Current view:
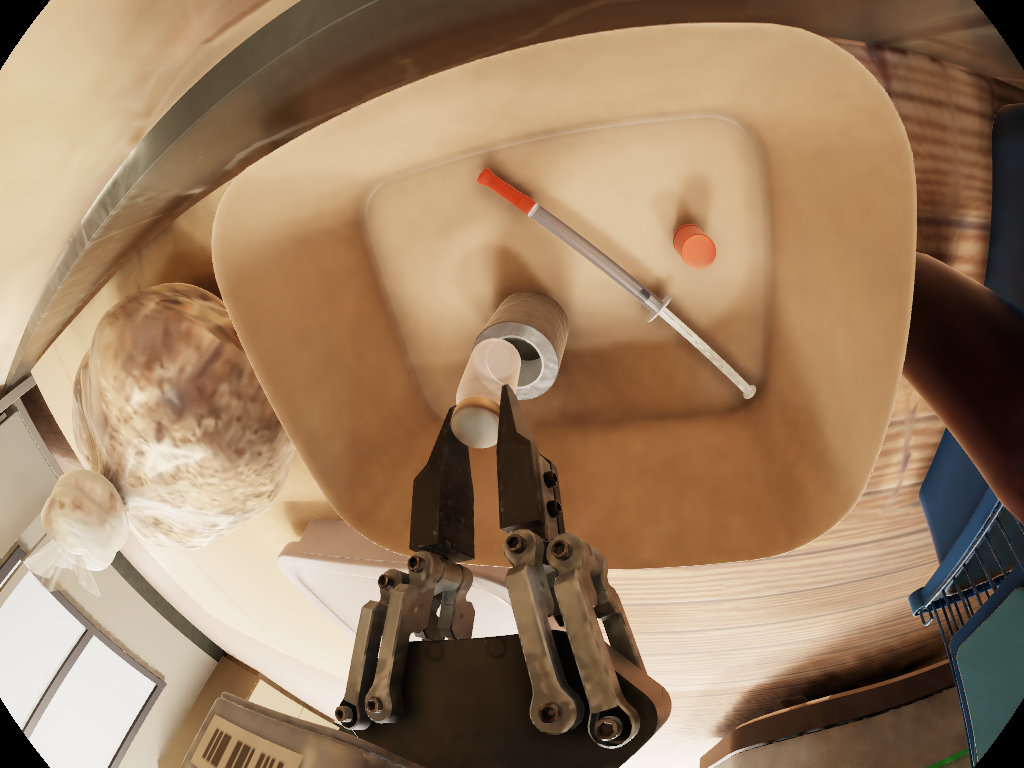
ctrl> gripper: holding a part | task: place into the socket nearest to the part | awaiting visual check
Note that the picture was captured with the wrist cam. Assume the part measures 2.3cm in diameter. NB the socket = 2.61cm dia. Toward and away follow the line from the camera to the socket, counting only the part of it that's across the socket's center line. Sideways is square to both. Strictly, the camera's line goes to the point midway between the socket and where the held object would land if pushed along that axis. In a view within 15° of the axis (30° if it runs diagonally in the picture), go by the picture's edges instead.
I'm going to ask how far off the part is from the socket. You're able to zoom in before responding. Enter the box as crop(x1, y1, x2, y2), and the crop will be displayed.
crop(400, 290, 560, 450)
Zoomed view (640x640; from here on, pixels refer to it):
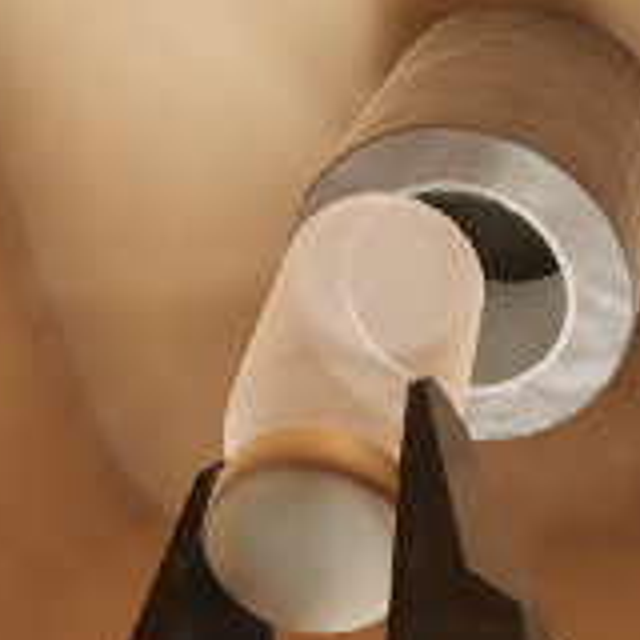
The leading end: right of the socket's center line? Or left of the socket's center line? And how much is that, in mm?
left, 8.1 mm
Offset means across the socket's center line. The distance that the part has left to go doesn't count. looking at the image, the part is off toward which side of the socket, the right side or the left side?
the left side
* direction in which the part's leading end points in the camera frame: [0.10, -0.53, 0.84]
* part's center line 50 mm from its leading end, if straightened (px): [244, 534]
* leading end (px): [385, 277]
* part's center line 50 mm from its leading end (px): [310, 541]
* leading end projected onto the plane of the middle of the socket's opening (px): [391, 266]
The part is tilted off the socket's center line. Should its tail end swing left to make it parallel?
yes
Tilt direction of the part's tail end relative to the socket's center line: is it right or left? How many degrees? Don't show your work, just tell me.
right, 6.5°
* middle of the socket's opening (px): [456, 291]
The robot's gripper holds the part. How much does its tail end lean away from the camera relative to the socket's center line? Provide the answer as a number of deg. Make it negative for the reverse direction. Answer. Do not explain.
-2.9
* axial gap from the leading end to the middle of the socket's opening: 2.8 mm
